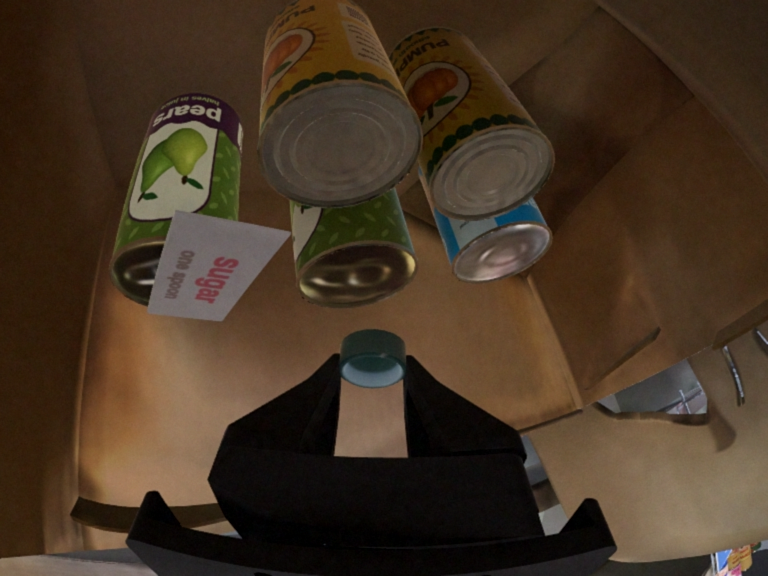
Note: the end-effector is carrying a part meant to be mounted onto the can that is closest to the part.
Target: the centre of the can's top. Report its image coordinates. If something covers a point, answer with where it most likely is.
(357, 277)

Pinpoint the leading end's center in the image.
(373, 349)

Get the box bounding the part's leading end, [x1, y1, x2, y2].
[339, 329, 406, 366]

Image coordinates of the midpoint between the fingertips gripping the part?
(372, 366)

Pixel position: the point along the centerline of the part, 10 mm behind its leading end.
(372, 369)

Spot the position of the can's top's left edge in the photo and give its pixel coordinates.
(300, 288)

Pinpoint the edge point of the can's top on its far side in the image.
(362, 302)

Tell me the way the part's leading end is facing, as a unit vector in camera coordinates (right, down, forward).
[0.00, -0.72, 0.69]

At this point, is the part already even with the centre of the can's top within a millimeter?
No

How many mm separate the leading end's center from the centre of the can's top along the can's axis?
35 mm

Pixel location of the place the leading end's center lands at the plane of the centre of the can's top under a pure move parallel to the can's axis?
(358, 277)

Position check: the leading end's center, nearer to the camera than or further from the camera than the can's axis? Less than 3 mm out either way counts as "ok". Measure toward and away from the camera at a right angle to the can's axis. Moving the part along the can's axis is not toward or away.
ok

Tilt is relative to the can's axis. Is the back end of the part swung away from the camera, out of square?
No

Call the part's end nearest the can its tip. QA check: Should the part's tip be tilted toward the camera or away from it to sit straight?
The tip should be tilted 17° toward the camera.

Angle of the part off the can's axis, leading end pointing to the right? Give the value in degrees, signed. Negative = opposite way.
11

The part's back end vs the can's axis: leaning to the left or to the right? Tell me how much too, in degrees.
Left, 11°
